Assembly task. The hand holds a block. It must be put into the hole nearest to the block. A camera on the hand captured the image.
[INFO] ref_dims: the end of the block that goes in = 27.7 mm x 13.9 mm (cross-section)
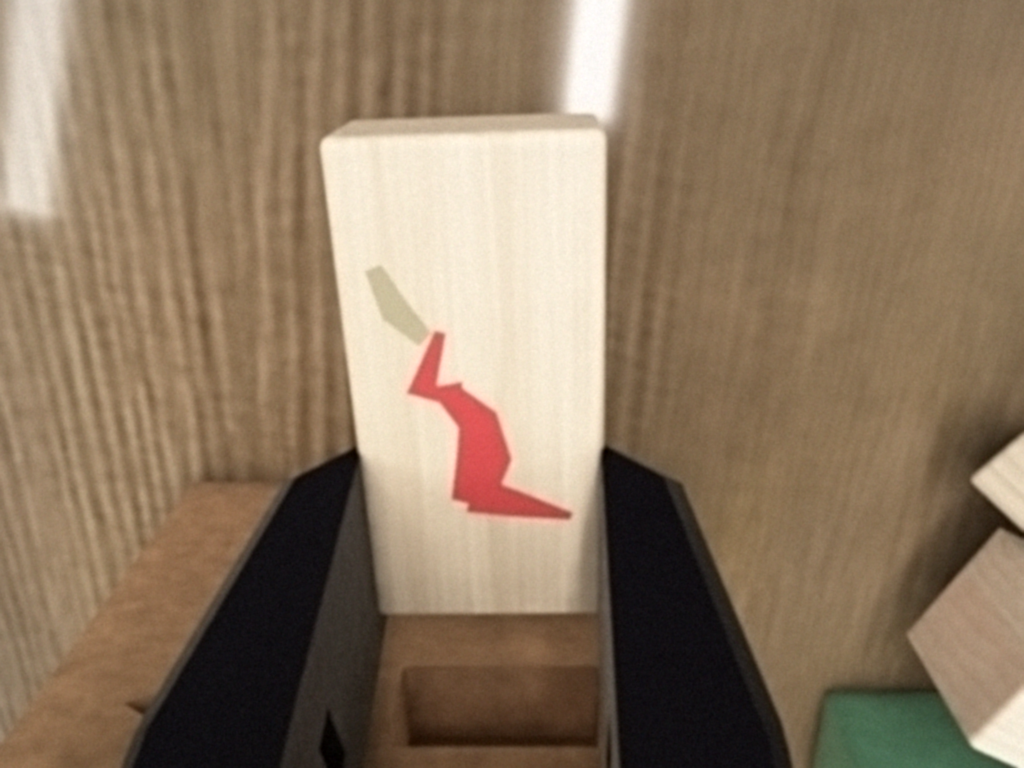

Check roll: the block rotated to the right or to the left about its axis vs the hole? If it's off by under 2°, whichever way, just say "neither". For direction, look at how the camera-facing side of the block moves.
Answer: neither

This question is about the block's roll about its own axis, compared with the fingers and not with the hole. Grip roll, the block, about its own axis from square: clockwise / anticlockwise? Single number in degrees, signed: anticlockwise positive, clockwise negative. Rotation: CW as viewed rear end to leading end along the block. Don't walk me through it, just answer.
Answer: 1

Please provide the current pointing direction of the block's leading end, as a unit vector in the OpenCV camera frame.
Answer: [0.04, 0.91, 0.41]

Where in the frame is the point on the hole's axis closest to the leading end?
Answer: (494, 590)

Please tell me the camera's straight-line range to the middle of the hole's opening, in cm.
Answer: 12.4 cm

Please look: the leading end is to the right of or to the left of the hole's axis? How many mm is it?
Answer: left, 0.2 mm

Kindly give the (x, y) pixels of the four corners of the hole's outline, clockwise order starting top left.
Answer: (402, 665), (599, 665), (608, 746), (386, 746)

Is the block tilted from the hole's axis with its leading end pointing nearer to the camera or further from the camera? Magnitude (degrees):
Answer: further, 1°

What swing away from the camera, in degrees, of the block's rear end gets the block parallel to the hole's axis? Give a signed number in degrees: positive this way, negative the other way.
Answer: 1

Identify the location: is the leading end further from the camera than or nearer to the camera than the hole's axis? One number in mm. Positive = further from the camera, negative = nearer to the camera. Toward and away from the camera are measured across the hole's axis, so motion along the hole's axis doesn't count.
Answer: 1.9

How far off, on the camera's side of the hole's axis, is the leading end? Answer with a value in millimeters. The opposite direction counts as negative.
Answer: -1.9

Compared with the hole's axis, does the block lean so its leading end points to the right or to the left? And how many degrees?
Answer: right, 1°

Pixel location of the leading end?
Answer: (492, 581)

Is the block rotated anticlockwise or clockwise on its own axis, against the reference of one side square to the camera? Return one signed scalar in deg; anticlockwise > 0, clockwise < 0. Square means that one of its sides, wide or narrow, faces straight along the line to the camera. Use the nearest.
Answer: -5

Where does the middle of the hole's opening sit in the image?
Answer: (499, 703)

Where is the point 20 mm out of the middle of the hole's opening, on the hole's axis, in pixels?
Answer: (494, 583)
